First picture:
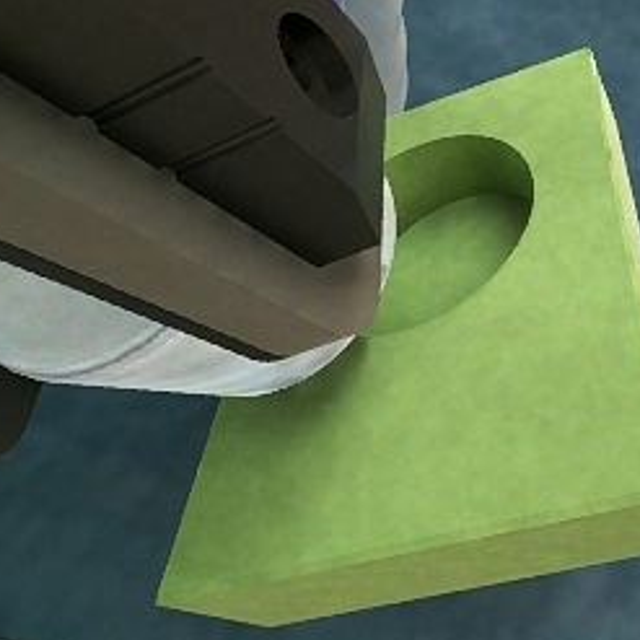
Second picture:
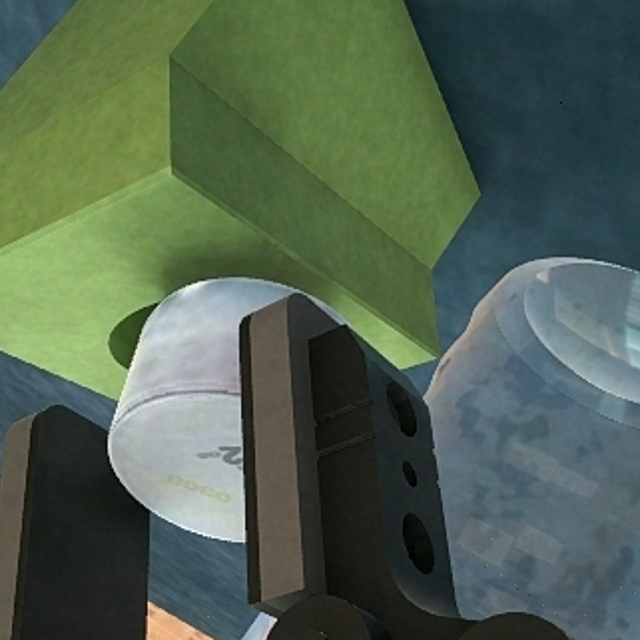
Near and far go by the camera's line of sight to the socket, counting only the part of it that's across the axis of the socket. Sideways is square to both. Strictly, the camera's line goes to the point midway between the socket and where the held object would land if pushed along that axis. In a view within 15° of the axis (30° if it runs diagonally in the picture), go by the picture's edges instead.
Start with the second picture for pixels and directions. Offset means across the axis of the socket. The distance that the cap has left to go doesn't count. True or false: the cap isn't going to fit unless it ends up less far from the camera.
False
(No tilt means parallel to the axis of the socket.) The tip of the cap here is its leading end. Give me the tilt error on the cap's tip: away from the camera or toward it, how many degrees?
Away from the camera, 17.7°
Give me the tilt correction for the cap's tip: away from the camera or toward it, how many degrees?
Toward the camera, 17.7°
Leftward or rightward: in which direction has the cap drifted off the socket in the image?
Rightward
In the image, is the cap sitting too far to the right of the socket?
Yes
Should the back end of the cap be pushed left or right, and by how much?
Right, 12.0°
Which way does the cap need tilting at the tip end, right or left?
Left
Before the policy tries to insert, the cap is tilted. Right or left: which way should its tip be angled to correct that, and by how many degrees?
Left, 12.0 degrees
